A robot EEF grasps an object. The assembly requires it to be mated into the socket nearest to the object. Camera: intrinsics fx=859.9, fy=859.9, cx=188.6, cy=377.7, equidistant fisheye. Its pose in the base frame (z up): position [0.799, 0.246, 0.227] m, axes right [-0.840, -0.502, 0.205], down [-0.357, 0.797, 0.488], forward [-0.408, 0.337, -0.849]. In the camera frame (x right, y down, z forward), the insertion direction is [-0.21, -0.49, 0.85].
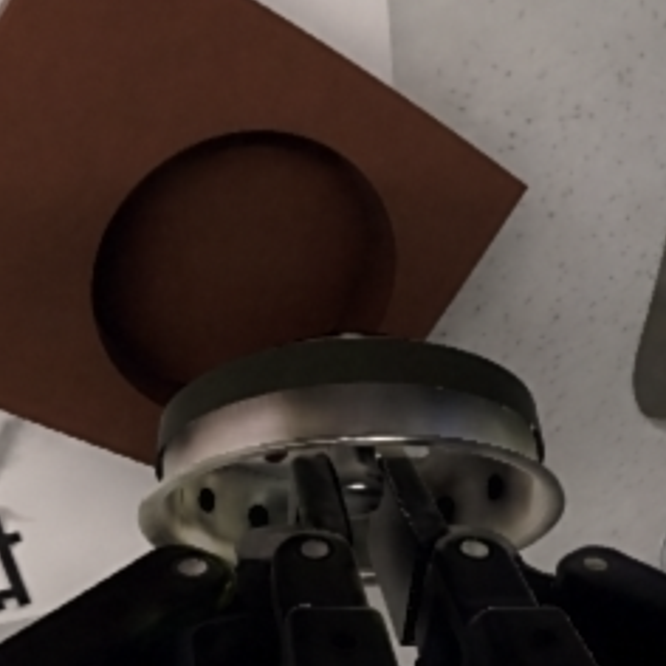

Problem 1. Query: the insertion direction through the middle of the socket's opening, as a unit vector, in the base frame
[0.00, 0.00, -1.00]
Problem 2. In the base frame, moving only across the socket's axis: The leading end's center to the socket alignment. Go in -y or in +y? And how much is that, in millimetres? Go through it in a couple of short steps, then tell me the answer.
Move right ≈ -8.6 mm, along [-0.86, -0.51, 0.00]
Move down in the image ≈ -4.2 mm, along [-0.51, 0.86, 0.00]
y: -8.6 × -0.51 + -4.2 × 0.86 = 0.8 mm
Answer: +y, 0.8 mm
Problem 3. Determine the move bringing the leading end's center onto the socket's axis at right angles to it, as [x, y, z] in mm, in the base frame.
[9.6, 0.8, 0.0]
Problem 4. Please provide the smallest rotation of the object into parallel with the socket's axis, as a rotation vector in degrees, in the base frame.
[34, 5, 0]
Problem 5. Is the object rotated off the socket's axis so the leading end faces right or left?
right
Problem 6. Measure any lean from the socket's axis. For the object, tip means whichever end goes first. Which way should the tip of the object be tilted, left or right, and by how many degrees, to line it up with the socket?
Left, 13 degrees
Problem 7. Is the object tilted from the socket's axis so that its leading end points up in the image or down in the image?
up
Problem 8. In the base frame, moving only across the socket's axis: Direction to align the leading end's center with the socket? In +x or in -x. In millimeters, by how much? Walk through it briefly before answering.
Move right ≈ -8.6 mm, along [-0.86, -0.51, 0.00]
Move down in the image ≈ -4.2 mm, along [-0.51, 0.86, 0.00]
x: -8.6 × -0.86 + -4.2 × -0.51 = 9.5 mm
Answer: +x, 9.5 mm
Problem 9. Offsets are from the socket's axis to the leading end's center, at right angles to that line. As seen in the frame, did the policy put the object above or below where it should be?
Below
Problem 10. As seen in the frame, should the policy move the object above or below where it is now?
Above
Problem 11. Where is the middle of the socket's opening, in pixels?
(250, 285)
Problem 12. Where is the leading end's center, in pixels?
(346, 385)
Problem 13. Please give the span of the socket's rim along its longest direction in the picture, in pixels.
315 px
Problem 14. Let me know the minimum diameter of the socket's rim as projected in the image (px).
278 px
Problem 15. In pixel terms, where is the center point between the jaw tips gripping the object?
(349, 497)
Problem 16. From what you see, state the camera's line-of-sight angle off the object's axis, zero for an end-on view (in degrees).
61°
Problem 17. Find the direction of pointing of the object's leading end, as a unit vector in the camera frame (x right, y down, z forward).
[0.04, -0.87, 0.49]
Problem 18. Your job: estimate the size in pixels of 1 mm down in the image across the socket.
3.7
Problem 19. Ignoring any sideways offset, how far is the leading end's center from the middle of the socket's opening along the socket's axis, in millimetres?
43.8 mm
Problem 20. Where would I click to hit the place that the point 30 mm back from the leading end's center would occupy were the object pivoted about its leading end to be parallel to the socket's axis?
(404, 468)
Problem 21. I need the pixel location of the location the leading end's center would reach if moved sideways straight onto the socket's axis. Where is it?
(308, 372)
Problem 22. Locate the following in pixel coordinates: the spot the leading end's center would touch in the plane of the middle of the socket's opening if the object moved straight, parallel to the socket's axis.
(283, 298)
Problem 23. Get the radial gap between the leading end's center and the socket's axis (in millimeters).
9.6 mm
